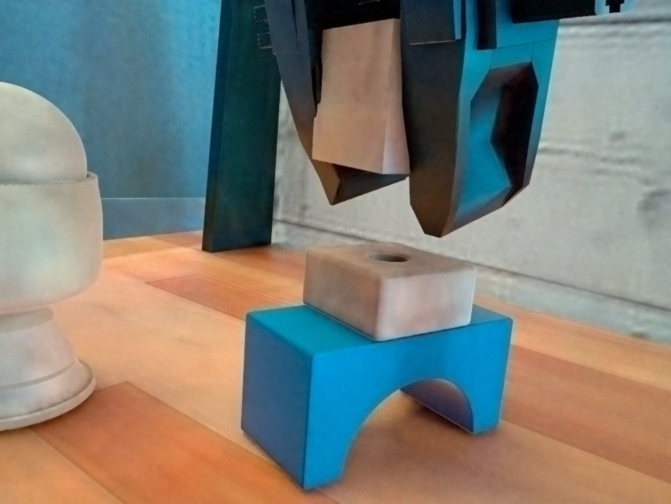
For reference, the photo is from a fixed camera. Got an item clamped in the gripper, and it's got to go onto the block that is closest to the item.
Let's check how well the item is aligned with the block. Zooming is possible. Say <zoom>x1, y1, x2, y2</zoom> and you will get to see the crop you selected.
<zoom>180, 80, 500, 400</zoom>
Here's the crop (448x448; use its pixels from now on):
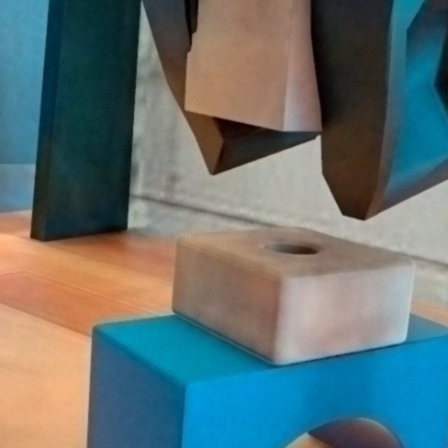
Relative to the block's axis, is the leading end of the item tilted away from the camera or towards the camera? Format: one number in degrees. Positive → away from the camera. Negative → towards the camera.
1
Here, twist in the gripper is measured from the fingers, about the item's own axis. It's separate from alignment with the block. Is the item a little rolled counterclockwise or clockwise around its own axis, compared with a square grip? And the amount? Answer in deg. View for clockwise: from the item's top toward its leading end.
6 degrees clockwise
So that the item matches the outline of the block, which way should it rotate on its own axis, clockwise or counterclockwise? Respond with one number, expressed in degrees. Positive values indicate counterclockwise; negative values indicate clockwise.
6
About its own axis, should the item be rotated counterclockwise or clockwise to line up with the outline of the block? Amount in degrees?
6 degrees counterclockwise
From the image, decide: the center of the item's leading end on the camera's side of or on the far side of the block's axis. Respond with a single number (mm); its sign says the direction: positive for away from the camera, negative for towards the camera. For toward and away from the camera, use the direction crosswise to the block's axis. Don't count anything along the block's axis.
0
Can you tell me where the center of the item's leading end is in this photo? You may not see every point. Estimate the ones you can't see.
[304, 120]
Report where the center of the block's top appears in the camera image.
[293, 246]
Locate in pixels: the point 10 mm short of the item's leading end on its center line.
[309, 57]
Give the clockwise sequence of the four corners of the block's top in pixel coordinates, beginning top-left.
[170, 232], [300, 224], [422, 260], [284, 275]
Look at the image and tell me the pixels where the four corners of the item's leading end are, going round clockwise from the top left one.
[183, 110], [321, 112], [435, 131], [282, 131]
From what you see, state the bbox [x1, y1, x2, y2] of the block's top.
[170, 224, 422, 275]
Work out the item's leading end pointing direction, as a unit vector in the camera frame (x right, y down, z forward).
[-0.06, 0.97, 0.23]
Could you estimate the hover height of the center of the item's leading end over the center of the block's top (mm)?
21
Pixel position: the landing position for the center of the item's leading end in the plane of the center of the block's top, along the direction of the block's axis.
[292, 246]
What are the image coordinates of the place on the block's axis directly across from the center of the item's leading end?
[305, 120]
